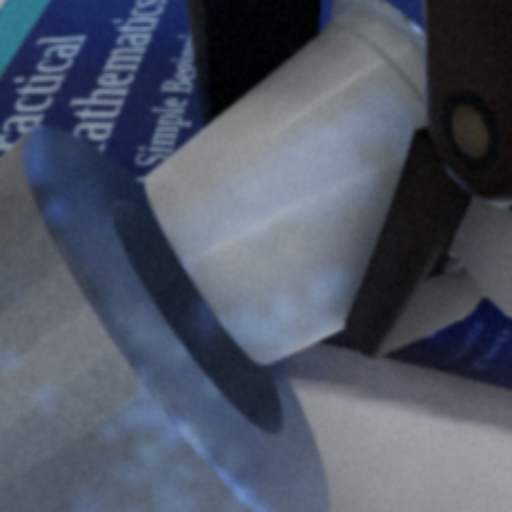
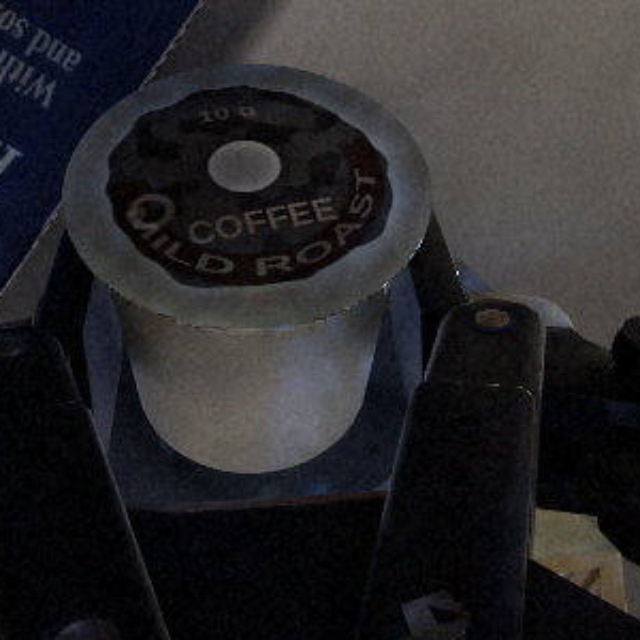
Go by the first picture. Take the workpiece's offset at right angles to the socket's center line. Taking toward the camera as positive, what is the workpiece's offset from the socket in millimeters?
-2.6 mm
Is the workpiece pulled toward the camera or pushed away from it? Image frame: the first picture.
pushed
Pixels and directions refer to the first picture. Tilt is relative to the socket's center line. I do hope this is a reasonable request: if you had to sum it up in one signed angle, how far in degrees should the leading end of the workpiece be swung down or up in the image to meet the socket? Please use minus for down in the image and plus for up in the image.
-4°
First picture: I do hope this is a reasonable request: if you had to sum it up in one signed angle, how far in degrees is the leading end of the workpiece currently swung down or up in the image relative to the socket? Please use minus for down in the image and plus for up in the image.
+4°
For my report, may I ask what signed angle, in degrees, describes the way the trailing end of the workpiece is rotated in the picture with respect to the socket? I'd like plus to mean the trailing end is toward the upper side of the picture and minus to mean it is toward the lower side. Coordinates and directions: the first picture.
-4°
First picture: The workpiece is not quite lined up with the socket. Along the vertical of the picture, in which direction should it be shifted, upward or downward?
Downward
